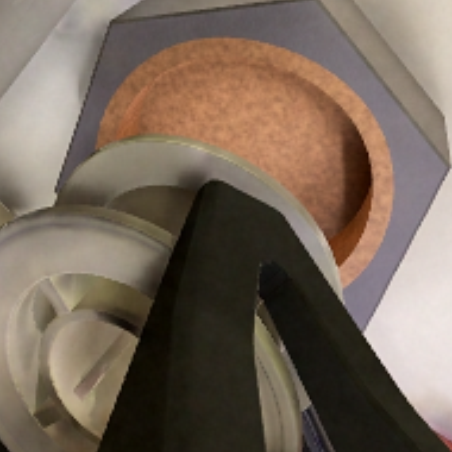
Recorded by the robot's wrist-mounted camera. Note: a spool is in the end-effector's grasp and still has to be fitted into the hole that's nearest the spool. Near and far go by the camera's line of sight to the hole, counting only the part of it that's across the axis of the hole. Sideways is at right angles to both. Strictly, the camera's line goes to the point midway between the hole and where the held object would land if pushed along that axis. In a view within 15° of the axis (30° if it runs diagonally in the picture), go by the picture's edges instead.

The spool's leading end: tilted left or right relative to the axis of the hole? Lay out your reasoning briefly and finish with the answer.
Leading end at (187, 282)
30 mm back along its center line: (105, 379)
If it were straight, that would be at (137, 387)
The difference has a component of 32.5 px left
At about 6.75 px/mm, that's 32.5 / 6.75 = 4.8 mm
Its back end leans asin(4.8 / 30) = 9° that way, so its leading end points right
Answer: Right

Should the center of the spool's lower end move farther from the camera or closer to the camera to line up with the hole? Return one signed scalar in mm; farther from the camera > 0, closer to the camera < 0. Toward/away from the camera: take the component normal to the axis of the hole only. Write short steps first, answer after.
Leading end at (187, 282), hole at (237, 180)
Gap along the axis ≈ 38.6 mm
Pushed straight in, it lands at (229, 194)
Its miss has a component of 15.6 px farther from the camera
Scale that way ≈ 3.99 px/mm
Offset = 15.6 / 3.99 = 3.9 mm
Answer: -3.9

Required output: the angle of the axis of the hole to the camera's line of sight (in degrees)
26°

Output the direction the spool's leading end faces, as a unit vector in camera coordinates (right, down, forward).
[0.42, -0.25, 0.87]
